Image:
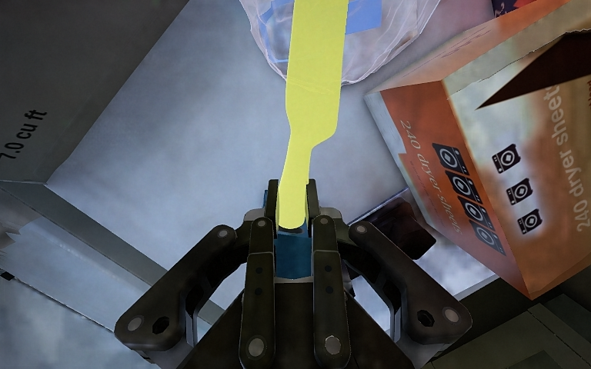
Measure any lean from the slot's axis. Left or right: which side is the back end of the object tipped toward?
Left

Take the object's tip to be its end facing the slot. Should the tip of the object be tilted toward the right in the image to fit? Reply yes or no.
no

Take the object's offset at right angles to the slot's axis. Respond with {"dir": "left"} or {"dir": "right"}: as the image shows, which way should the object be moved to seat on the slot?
{"dir": "left"}

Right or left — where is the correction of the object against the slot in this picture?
Left

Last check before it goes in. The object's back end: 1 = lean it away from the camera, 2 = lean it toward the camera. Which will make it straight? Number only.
1
